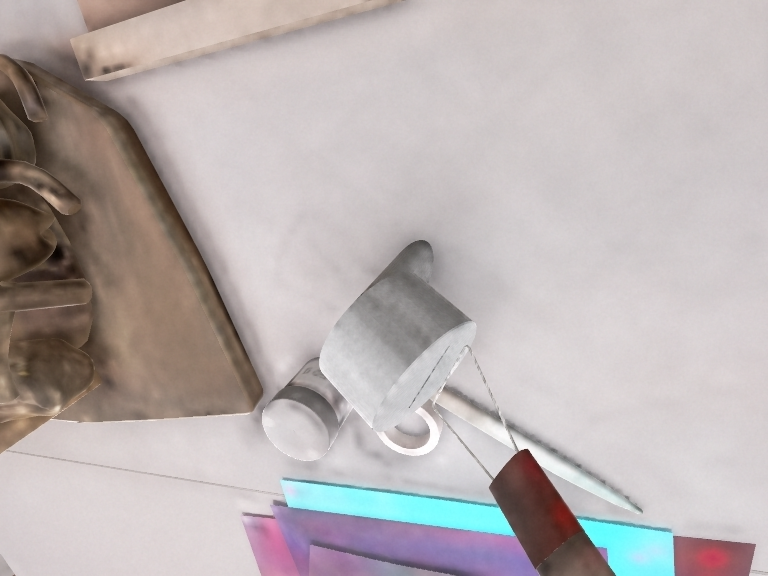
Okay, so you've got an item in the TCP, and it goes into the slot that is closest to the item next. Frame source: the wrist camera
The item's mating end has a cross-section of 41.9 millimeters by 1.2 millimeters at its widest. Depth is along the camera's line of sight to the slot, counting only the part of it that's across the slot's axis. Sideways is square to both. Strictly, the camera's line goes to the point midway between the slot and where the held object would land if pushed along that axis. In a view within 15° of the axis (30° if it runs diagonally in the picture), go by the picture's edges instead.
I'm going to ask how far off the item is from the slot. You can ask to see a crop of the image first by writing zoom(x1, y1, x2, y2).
zoom(330, 206, 700, 576)
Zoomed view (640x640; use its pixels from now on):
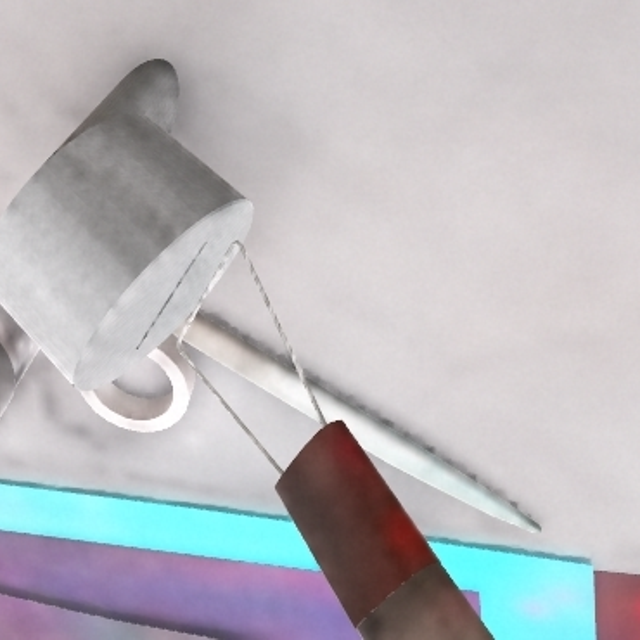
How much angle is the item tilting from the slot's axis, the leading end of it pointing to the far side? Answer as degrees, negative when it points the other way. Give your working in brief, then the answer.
If it were straight, the item would be seen about 78° from end-on
It's seen about 60° from end-on
Its tail end leans 78 - 60 = 18° to the near side, so its leading end points to the far side
Final answer: +18
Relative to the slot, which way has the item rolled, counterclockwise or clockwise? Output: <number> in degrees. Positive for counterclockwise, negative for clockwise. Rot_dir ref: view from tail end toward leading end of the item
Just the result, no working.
+5
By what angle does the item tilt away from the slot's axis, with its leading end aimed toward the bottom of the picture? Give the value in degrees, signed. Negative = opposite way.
-13
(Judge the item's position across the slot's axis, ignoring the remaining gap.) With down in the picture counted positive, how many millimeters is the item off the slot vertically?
-7.6 mm
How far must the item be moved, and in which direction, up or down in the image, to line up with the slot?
7.6 mm down
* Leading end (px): (203, 292)
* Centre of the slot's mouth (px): (169, 298)
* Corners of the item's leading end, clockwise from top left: (233, 237), (236, 237), (177, 341), (174, 342)
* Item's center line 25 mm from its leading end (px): (253, 369)
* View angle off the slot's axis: 76°
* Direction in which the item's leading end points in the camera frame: [-0.38, -0.61, 0.70]
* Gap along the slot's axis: 6.1 mm
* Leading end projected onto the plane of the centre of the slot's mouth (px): (187, 276)
